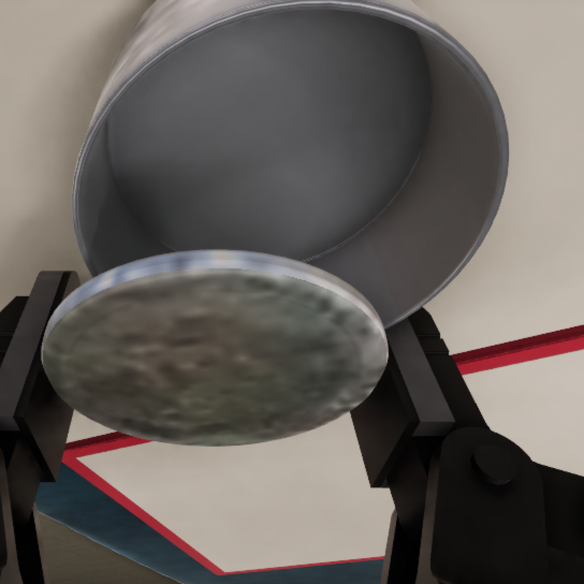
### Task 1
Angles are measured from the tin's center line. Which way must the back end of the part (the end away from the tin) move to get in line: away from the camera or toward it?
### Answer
Toward it
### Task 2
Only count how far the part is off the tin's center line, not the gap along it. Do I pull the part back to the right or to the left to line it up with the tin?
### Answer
right
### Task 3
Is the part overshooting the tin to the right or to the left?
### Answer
left
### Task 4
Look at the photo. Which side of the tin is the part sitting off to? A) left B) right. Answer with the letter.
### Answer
A
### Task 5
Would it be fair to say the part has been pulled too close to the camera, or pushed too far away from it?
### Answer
pushed
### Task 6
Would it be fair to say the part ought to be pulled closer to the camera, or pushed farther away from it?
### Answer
pulled
